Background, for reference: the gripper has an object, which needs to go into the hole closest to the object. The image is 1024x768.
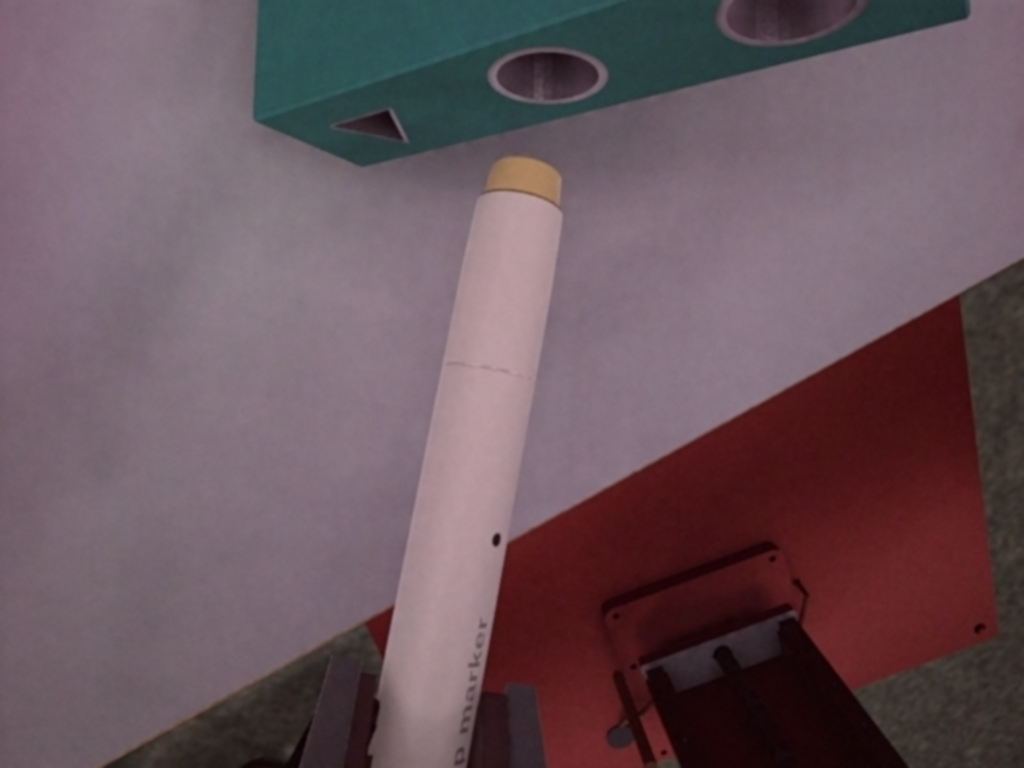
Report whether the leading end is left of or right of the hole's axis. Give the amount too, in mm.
Left, 2 mm
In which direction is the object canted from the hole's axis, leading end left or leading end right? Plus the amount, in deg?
Right, 8.8°
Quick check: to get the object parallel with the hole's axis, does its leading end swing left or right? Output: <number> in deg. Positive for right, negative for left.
-8.8
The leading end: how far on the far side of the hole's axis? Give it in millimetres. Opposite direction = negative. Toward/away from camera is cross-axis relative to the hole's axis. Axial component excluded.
+3
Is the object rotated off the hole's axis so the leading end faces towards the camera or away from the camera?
Away
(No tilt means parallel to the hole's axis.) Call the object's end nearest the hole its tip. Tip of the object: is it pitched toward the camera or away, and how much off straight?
Away, 4.1°
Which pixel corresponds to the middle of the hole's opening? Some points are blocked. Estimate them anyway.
(547, 77)
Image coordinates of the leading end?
(526, 170)
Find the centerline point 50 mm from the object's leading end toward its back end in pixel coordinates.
(456, 546)
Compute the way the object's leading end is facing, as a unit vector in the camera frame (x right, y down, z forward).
[0.18, -0.97, 0.13]
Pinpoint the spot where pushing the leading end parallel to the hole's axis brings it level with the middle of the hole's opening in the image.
(528, 88)
